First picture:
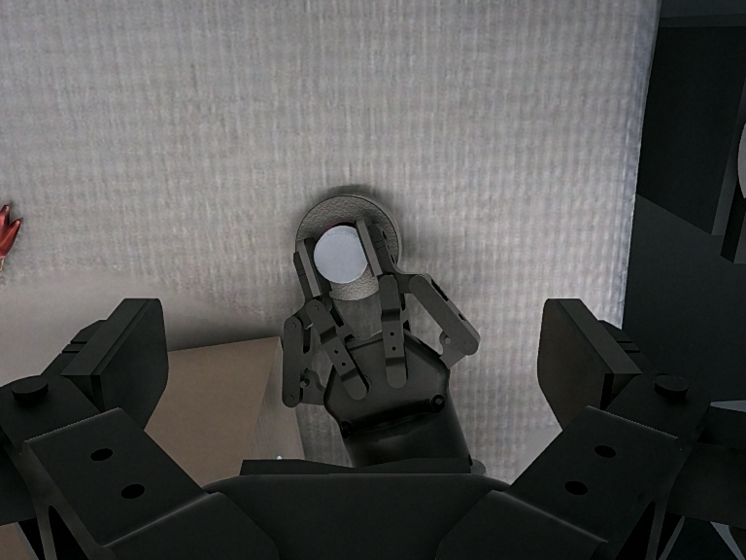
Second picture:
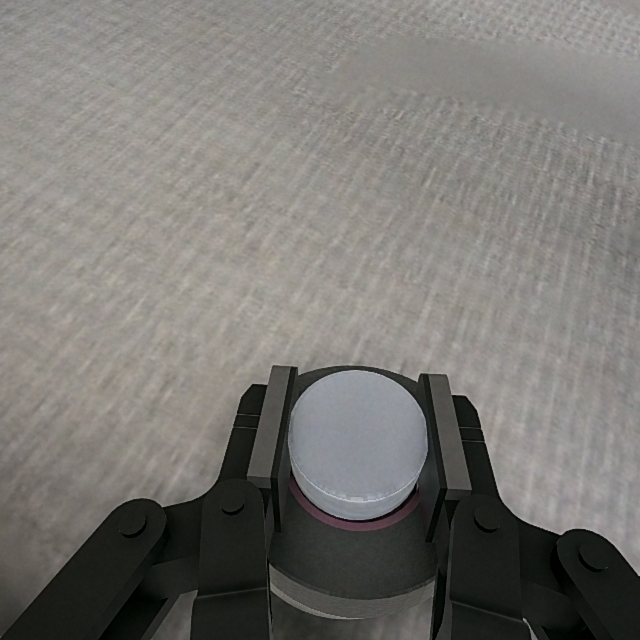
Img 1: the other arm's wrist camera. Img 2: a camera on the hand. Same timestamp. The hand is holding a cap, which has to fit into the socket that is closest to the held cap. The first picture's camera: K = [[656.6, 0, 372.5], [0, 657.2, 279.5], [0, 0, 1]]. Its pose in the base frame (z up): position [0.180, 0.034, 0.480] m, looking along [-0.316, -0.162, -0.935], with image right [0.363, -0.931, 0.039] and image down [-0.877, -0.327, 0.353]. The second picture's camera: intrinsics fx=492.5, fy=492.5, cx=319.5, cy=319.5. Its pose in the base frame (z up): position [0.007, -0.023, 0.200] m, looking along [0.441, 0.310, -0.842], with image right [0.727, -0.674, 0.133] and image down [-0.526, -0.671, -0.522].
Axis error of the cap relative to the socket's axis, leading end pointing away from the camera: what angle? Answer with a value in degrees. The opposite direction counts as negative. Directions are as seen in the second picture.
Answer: 10

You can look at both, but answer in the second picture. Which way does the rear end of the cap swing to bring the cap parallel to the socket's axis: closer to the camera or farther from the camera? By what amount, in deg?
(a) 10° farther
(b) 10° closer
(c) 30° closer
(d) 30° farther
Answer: a

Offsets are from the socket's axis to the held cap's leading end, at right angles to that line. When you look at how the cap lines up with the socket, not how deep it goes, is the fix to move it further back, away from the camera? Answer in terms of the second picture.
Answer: Yes

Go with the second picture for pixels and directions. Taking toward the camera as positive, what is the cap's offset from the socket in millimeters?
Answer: 0.6 mm

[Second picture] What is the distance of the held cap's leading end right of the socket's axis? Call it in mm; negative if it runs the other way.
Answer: -0.5
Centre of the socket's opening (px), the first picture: [346, 249]
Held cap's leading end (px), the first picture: [344, 250]
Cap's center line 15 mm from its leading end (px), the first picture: [340, 257]
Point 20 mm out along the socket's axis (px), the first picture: [338, 252]
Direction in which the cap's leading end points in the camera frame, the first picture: [0.13, -0.33, 0.93]
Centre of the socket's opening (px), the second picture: [356, 459]
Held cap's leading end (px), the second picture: [354, 454]
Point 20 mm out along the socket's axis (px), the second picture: [360, 415]
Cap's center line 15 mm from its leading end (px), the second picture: [357, 431]
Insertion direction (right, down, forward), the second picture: [-0.01, 0.73, 0.68]
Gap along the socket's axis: 3.0 mm
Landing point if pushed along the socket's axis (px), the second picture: [354, 460]
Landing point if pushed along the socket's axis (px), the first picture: [345, 250]
